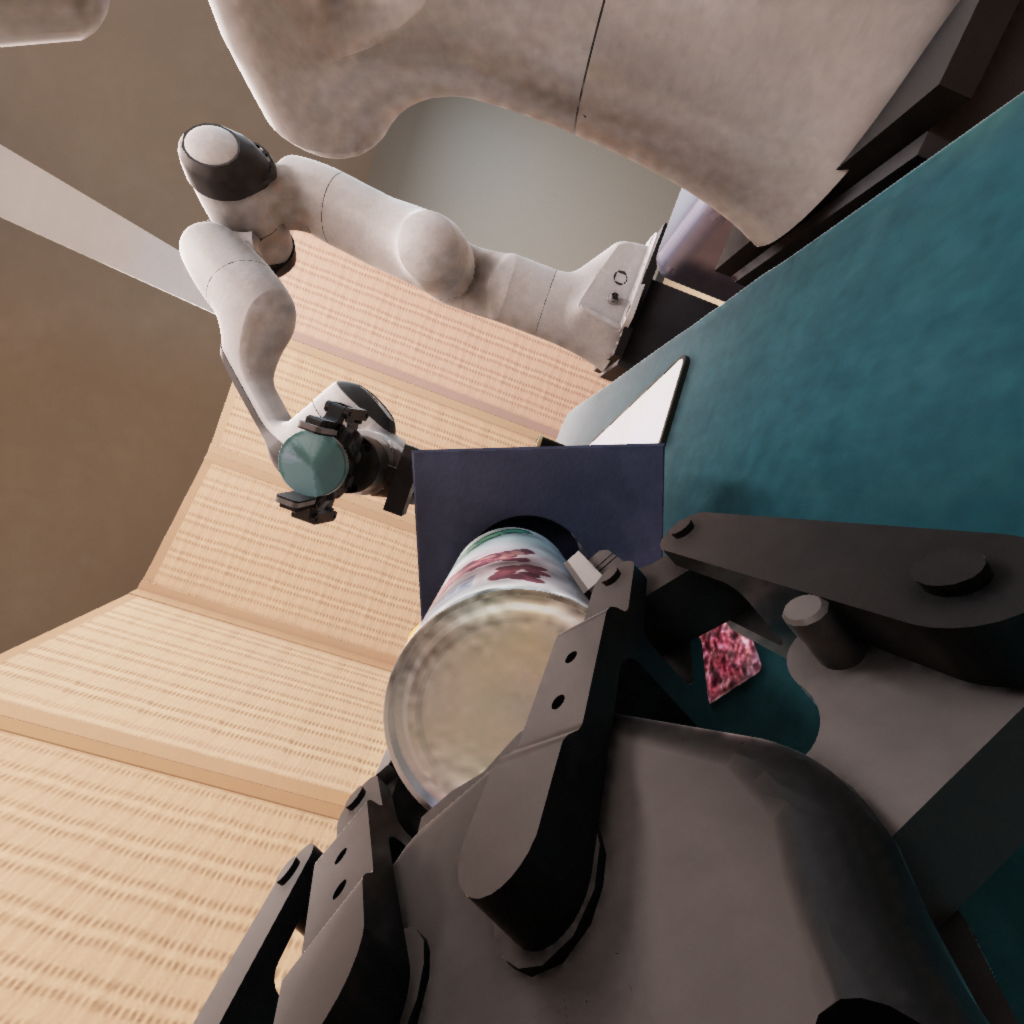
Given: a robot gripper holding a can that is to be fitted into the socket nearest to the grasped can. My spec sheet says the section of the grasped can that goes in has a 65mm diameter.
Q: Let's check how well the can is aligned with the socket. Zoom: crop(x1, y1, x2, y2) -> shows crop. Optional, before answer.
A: crop(320, 500, 710, 890)
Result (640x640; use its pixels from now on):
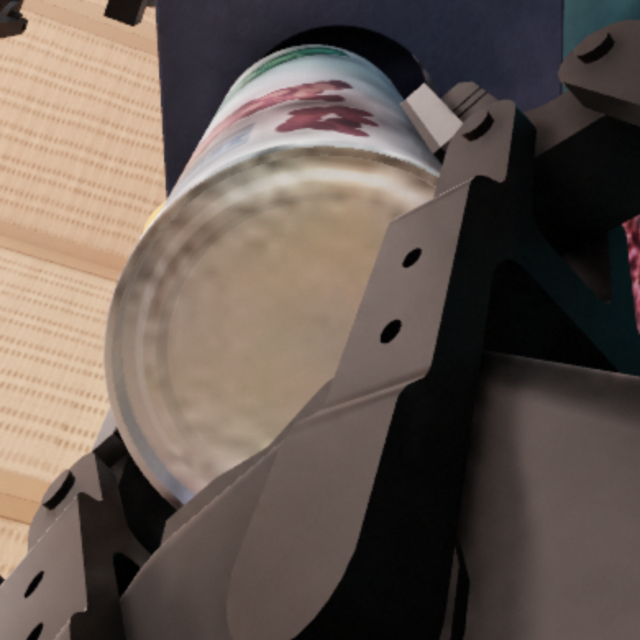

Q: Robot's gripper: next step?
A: Move the can 8.7 mm right and 2.8 mm toward the camera. Then push it straight in.
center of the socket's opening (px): (338, 129)
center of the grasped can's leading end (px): (313, 142)
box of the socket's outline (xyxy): [233, 25, 443, 230]
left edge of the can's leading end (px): (215, 153)
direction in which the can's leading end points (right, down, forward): [-0.01, -0.09, 1.00]
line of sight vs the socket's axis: 17.0°
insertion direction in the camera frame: [-0.02, -0.12, 0.99]
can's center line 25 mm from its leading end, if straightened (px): (314, 169)
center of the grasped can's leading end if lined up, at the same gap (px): (338, 131)
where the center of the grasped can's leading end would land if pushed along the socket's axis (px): (313, 140)
